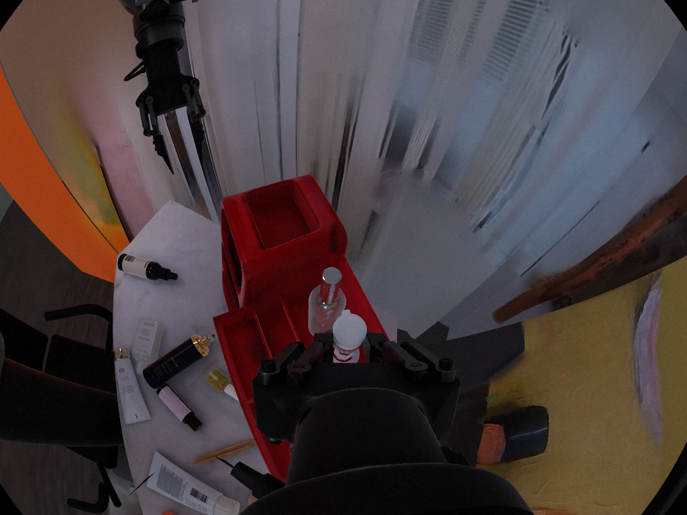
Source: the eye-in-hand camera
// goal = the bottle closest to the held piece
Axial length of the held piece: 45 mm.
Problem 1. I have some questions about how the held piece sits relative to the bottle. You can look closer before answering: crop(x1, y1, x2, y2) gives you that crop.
crop(300, 300, 400, 400)
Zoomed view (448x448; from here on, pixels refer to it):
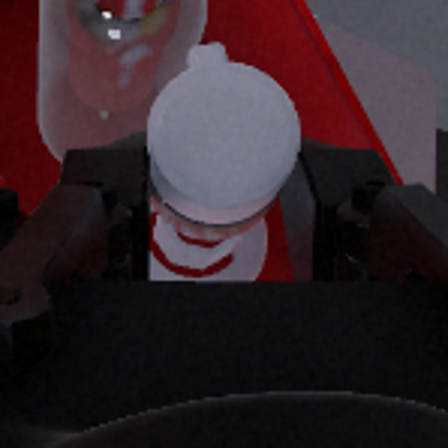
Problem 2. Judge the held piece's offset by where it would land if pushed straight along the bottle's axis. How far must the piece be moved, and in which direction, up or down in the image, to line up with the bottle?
4.9 mm up
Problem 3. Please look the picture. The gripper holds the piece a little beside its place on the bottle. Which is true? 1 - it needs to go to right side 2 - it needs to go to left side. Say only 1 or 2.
1
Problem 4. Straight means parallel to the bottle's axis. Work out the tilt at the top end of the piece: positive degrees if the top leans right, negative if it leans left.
-5°
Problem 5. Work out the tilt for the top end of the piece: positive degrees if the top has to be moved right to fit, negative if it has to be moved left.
+5°
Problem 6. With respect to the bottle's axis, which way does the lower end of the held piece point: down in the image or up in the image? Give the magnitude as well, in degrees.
6 degrees up
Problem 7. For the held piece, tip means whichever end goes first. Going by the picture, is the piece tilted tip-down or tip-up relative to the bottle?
tip-up
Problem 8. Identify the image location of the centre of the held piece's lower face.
(211, 176)
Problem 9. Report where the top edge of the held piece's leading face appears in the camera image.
(211, 112)
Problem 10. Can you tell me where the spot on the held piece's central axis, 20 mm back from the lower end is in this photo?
(216, 159)
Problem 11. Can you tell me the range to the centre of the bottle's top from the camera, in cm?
29.3 cm
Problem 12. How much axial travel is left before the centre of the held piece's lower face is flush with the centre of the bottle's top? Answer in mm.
Hard to tell when looking along the axis: about 35 to 66 mm. A side view would help.
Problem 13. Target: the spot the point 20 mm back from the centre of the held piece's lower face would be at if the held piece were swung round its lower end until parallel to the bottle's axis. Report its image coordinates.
(226, 147)
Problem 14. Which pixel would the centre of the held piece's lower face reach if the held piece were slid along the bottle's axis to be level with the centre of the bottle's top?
(181, 233)
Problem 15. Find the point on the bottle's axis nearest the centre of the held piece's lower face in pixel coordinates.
(237, 152)
